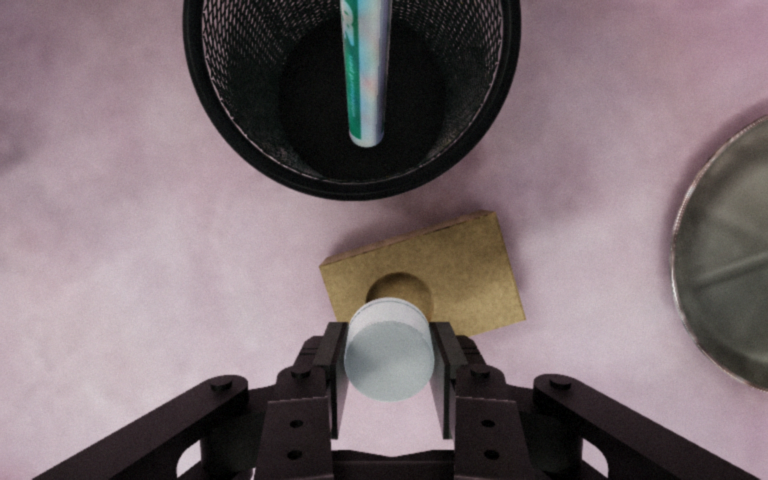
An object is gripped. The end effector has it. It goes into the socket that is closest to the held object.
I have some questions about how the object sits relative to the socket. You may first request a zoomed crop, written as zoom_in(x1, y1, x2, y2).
zoom_in(280, 220, 480, 420)
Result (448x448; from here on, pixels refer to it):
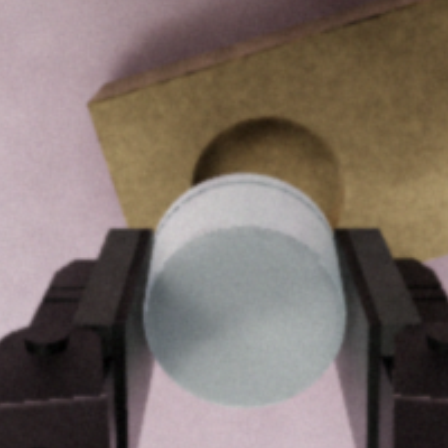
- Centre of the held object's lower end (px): (244, 259)
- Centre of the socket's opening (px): (267, 193)
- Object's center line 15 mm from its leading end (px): (244, 306)
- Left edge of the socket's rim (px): (190, 193)
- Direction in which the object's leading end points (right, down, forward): [0.01, -0.24, 0.97]
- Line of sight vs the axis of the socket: 15°

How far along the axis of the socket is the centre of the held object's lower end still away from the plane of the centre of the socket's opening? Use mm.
Can't tell exactly when looking along the axis: probably 33 to 53 mm. A side view would help.
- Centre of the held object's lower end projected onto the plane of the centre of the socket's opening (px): (243, 201)
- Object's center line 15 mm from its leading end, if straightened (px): (244, 293)
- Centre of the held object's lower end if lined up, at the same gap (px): (274, 250)

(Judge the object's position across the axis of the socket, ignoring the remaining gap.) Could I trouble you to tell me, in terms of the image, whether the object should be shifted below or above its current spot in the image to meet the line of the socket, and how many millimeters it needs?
Above, 1.6 mm

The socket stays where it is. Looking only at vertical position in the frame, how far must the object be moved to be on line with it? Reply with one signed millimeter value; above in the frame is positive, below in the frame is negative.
+1.6 mm

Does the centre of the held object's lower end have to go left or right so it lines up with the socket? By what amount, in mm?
Right, 4.8 mm

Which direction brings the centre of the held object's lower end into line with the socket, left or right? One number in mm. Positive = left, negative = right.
-4.8

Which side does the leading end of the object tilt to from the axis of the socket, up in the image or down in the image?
Up
